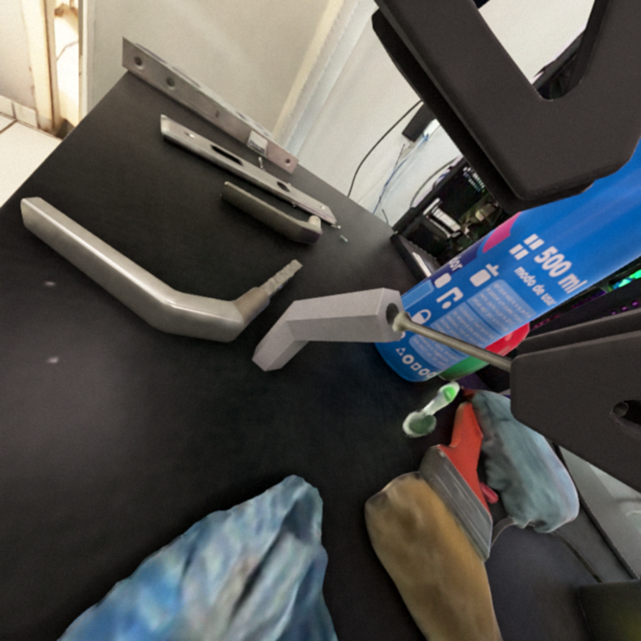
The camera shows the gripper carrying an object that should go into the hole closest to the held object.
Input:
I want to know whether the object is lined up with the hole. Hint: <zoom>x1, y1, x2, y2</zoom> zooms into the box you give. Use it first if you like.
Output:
<zoom>370, 230, 540, 400</zoom>
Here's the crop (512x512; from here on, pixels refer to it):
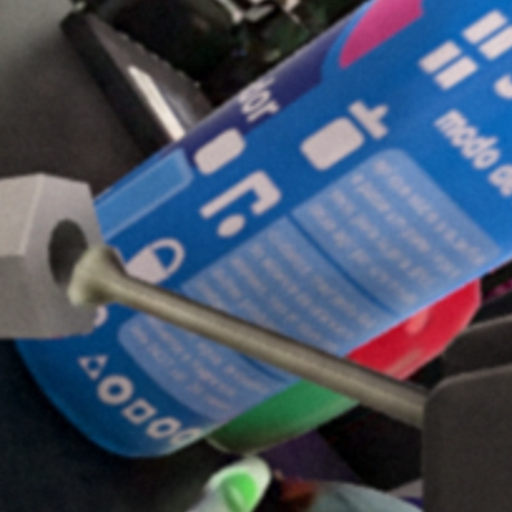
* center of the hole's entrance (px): [70, 256]
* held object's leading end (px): [87, 273]
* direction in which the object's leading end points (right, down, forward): [-0.71, -0.38, 0.59]
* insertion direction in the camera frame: [-0.72, 0.04, 0.69]
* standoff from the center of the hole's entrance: 2 mm
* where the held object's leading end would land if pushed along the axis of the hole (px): [66, 274]
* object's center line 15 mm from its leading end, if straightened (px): [246, 267]

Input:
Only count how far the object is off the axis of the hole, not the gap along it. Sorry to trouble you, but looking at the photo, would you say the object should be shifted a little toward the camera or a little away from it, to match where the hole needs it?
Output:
away

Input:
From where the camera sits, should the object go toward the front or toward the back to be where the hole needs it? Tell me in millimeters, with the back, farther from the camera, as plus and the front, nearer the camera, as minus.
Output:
+1 mm

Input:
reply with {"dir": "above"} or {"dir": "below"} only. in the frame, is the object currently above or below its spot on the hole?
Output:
{"dir": "below"}
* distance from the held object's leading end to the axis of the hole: 2 mm
